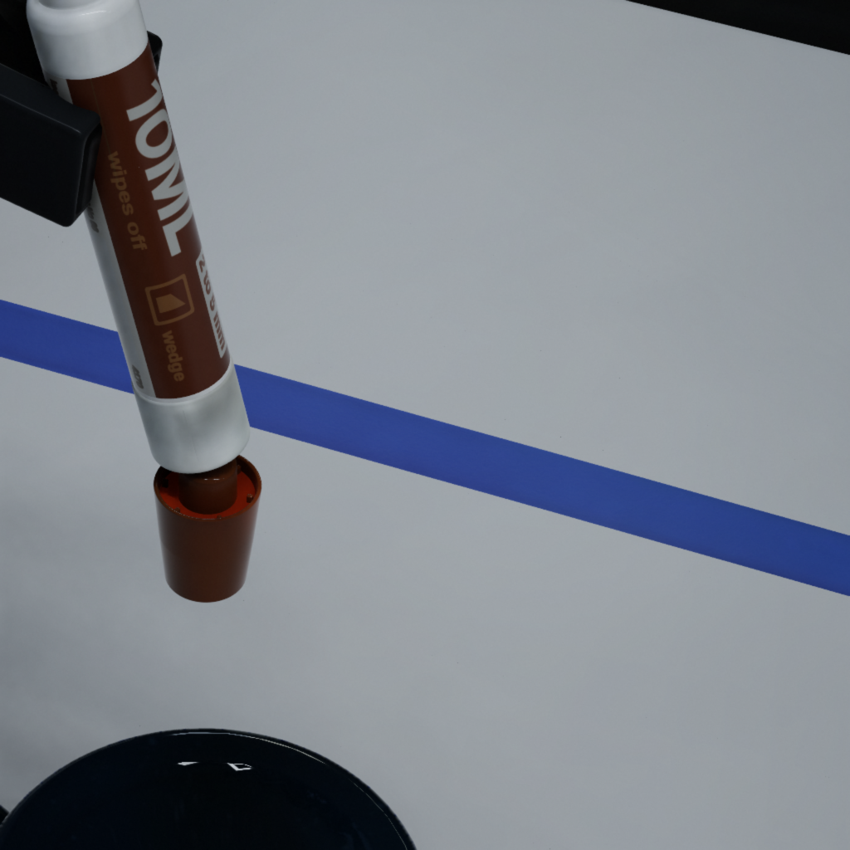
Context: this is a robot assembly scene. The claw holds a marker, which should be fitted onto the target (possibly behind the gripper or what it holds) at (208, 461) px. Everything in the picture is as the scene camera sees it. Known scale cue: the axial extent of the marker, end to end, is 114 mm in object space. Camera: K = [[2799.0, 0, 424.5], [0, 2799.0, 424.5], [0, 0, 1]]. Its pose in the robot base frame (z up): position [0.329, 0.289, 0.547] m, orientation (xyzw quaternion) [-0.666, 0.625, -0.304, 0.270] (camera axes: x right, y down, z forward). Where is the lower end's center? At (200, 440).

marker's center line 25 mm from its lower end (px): (170, 329)
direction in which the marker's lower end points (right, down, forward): [0.16, 0.76, 0.63]
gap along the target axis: 2.1 mm
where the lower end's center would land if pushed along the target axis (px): (200, 449)
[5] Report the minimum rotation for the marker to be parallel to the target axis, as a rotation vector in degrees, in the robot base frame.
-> [13, -2, 0]
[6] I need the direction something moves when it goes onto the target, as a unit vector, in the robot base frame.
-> [0.00, 0.00, -1.00]
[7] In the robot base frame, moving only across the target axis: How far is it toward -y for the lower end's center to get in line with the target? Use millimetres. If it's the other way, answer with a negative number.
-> 1.6
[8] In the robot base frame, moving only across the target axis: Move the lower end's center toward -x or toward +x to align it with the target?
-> -x
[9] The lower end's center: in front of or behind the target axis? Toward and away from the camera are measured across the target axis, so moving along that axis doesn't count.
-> behind
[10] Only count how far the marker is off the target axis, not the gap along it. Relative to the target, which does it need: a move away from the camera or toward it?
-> toward
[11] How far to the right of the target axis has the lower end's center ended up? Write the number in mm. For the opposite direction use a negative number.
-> -1.4
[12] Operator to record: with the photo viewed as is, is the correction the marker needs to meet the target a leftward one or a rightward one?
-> Rightward
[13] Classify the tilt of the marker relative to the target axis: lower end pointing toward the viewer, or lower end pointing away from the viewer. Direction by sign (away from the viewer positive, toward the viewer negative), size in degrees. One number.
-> -2.8
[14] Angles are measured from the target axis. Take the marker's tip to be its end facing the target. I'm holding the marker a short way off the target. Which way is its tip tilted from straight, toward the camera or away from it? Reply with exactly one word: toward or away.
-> toward
